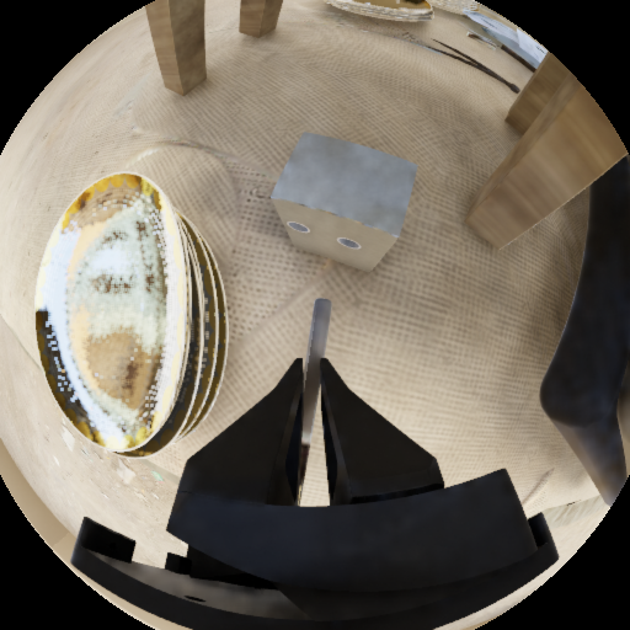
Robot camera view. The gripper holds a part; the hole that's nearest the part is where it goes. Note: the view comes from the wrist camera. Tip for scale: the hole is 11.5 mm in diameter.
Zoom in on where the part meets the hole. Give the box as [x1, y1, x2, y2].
[230, 190, 410, 370]
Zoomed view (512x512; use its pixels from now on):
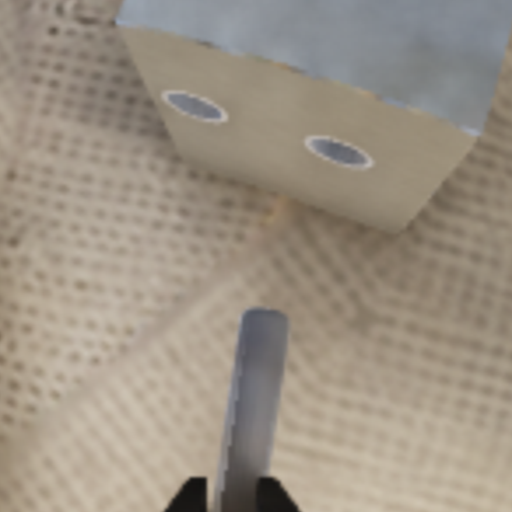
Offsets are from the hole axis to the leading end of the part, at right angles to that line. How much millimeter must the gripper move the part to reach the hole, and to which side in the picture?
2 mm to the right
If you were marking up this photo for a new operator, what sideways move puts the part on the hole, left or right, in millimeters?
Right, 2 mm
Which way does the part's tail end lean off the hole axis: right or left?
Right
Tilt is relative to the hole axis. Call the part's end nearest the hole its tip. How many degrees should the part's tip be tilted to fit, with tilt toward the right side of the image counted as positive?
11°
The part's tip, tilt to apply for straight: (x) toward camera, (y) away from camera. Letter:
x
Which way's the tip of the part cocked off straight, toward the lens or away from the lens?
Away
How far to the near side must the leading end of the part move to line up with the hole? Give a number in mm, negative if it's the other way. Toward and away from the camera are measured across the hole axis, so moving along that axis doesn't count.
-7
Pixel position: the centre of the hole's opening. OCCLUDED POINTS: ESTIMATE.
[338, 152]
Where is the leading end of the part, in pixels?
[267, 310]
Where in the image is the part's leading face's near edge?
[268, 306]
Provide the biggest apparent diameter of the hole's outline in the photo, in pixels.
61
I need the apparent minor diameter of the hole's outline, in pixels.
19
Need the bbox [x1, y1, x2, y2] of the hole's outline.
[310, 138, 367, 165]
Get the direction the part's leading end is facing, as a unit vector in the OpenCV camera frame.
[0.15, -0.98, 0.11]
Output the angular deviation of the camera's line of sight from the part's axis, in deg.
80
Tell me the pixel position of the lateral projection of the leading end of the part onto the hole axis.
[279, 318]
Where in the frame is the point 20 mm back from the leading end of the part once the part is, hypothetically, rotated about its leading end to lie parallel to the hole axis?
[228, 418]
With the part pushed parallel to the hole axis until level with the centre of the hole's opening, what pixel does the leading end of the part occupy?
[330, 136]
